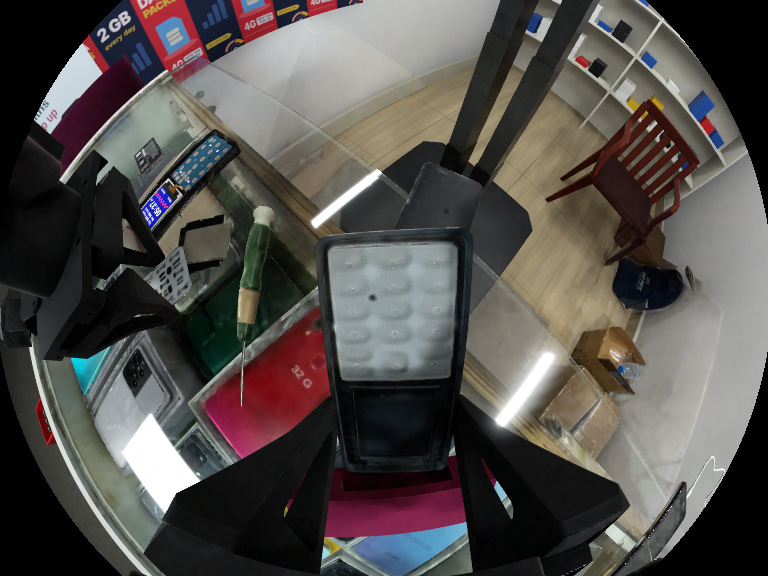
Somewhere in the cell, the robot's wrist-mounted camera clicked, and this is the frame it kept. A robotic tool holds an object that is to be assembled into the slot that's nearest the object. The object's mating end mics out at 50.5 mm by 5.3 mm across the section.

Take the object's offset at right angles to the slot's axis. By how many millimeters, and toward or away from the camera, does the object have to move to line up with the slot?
3.6 mm toward the camera.
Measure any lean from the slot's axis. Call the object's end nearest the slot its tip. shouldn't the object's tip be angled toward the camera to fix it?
yes
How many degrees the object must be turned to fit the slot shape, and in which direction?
6.1° counterclockwise
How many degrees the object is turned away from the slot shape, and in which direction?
6.1° clockwise
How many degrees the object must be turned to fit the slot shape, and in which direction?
6.1° counterclockwise
